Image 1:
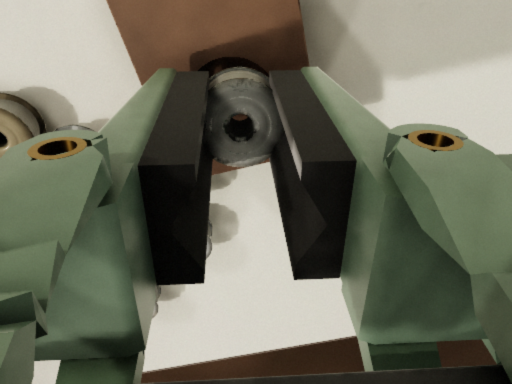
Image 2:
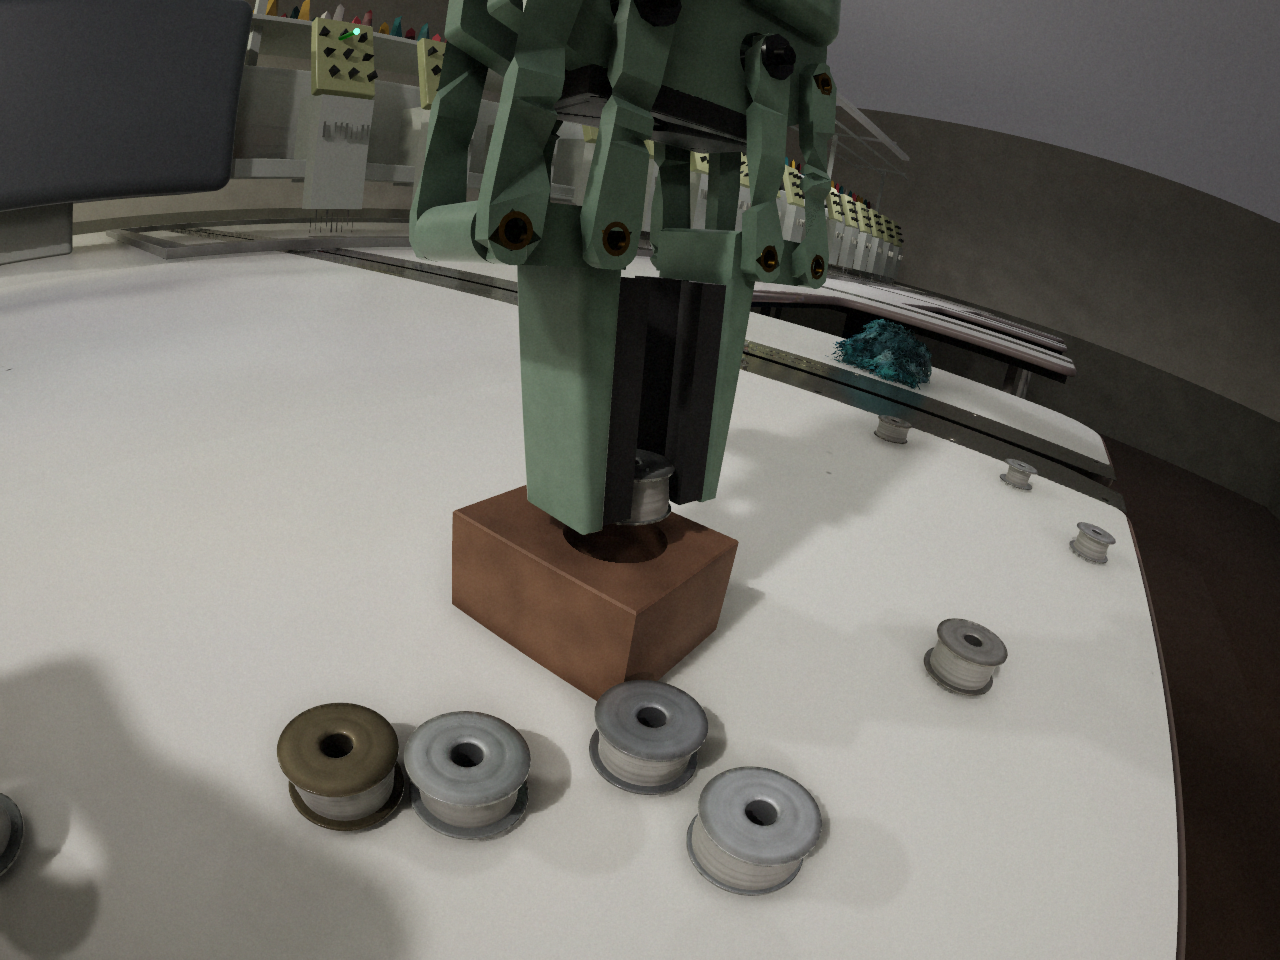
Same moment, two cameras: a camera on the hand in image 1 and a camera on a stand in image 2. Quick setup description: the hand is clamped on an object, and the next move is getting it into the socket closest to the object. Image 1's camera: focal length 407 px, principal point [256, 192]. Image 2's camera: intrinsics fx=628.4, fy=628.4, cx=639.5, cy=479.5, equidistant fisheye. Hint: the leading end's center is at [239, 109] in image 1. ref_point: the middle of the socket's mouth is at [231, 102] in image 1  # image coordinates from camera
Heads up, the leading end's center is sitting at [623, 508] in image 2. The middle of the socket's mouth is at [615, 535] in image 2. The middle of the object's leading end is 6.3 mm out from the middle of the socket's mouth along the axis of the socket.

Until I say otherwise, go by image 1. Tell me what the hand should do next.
Swing the object's rear end 5 deg farther from the camera, pivoting on its leading end. Shift the object 2 mm left. Then push it straight in.
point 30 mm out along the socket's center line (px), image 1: [235, 159]
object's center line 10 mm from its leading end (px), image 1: [240, 123]
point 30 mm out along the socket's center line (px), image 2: [634, 412]
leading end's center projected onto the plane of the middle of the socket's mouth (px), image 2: [619, 532]
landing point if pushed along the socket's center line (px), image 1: [238, 99]

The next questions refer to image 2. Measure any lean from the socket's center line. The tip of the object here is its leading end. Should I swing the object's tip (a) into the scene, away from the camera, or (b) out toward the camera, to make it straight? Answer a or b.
a

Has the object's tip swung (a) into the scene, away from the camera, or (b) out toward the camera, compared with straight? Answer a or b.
b
